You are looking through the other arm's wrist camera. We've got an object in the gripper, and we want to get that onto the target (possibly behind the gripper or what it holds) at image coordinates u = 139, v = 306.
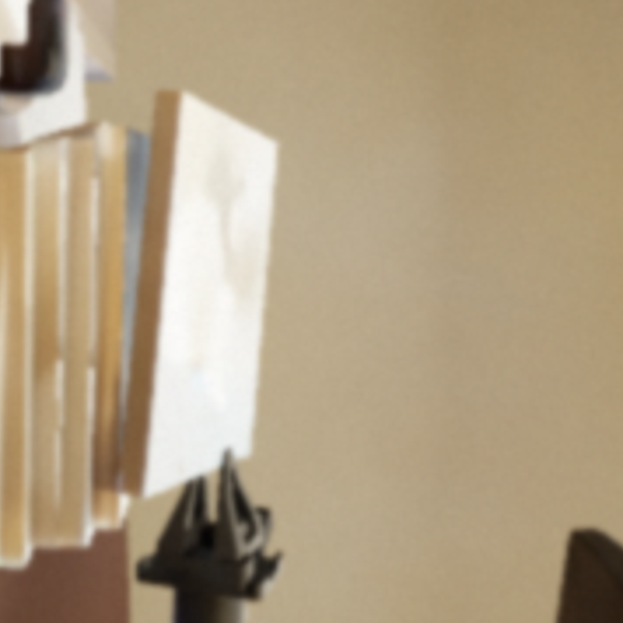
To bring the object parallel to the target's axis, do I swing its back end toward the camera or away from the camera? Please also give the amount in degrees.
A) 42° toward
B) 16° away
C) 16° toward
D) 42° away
B
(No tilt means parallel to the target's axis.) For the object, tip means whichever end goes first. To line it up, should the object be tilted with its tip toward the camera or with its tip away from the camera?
Tilt it 16° with its tip toward the camera.
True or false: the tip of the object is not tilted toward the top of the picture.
False
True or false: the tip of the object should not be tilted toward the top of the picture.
True
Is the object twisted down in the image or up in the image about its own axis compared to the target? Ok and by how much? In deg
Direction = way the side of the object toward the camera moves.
Up, 6°
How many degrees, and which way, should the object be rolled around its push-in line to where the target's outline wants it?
6° counterclockwise.
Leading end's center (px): [196, 292]
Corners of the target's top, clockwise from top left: [126, 125], [155, 137], [149, 443], [118, 530]
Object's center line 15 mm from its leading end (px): [215, 294]
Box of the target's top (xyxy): [118, 125, 155, 530]
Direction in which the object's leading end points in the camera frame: [-0.96, -0.06, 0.28]
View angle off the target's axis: 85°
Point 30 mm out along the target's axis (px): [179, 307]
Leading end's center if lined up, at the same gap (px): [196, 307]
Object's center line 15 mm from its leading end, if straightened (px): [216, 292]
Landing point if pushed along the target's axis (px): [139, 291]
